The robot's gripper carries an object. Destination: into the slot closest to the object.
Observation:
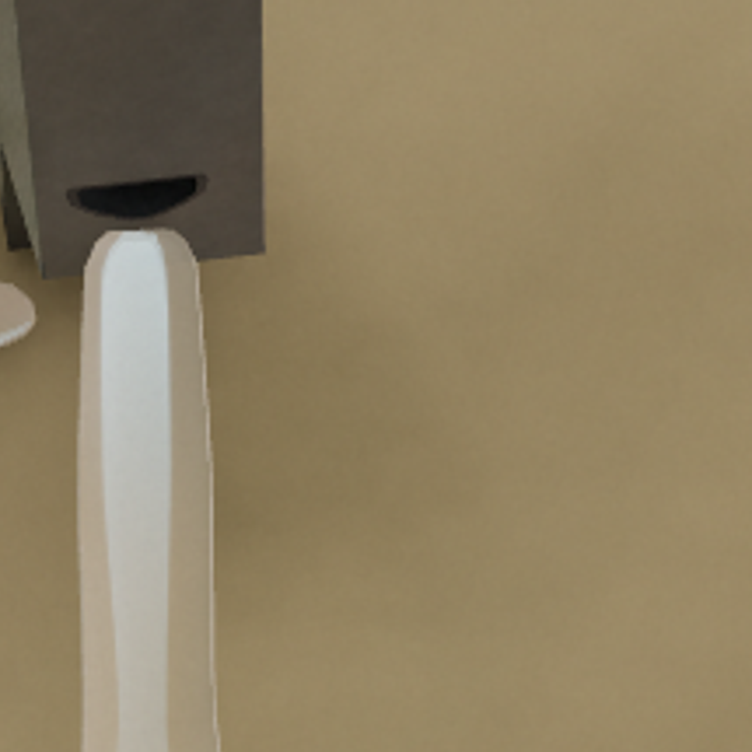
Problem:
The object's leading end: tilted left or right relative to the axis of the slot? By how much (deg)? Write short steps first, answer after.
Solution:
Leading end at (140, 231)
50 mm back along its center line: (150, 493)
If it were straight, that would be at (241, 486)
The difference has a component of 86.9 px left
At about 11.13 px/mm, that's 86.9 / 11.13 = 7.8 mm
Its back end leans asin(7.8 / 50) = 9° that way, so its leading end points right
Answer: 9 degrees right
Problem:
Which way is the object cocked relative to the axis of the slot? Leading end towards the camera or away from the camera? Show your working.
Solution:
Leading end at (140, 231)
50 mm back along its center line: (150, 493)
If it were straight, that would be at (241, 486)
The difference has a component of 23.3 px towards the camera
At about 9.23 px/mm, that's 23.3 / 9.23 = 2.5 mm
Its back end leans asin(2.5 / 50) = 3° that way, so its leading end points away from the camera
Answer: away
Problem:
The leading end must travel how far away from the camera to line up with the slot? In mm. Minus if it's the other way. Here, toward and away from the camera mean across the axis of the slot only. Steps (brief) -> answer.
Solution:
Leading end at (140, 231), slot at (138, 200)
Gap along the axis ≈ 1.1 mm
Pushed straight in, it lands at (138, 227)
Its miss has a component of 24.7 px away from the camera
Scale that way ≈ 8.61 px/mm
Offset = 24.7 / 8.61 = 2.9 mm
Answer: -2.9
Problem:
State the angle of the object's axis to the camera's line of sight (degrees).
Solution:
27
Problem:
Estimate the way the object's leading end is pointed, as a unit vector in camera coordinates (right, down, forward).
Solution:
[-0.08, -0.69, 0.72]
